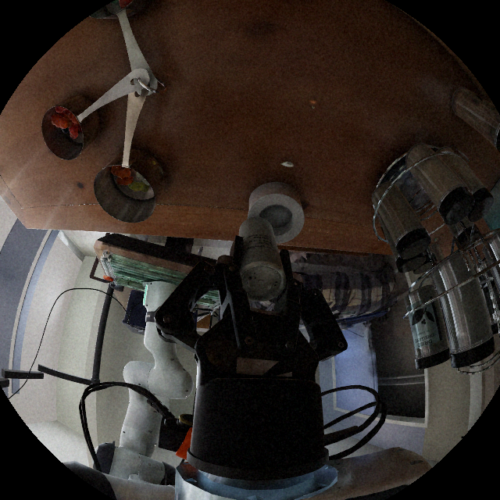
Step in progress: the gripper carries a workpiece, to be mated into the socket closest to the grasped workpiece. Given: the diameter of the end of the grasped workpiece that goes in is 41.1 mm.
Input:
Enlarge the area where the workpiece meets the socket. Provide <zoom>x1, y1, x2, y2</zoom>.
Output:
<zoom>160, 180, 330, 350</zoom>
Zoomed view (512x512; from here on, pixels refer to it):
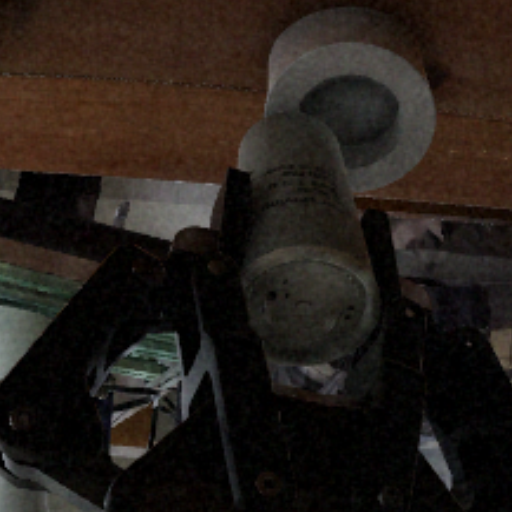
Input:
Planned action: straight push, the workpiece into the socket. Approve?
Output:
No. Tilt the workpiece's back end 6 deg left and 7 deg farther from the camera, pivoting on its leading end. Shift the workpiece 23.7 mm right and 14.1 mm closer to the camera. Then slide it straight in.
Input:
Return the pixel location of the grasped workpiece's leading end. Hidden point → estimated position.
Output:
(289, 156)
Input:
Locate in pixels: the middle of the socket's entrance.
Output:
(350, 123)
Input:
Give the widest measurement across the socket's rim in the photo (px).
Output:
108
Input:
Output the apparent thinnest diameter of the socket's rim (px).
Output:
93
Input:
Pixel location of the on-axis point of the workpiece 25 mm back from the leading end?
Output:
(292, 186)
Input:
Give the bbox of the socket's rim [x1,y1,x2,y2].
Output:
[295, 74, 403, 168]
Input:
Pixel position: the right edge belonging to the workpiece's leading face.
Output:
(339, 156)
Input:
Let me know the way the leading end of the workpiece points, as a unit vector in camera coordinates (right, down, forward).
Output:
[-0.02, -0.52, 0.85]
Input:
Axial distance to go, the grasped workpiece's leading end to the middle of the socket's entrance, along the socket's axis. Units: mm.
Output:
4.6 mm
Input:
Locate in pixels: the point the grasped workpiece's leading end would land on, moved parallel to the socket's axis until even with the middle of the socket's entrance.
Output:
(289, 150)
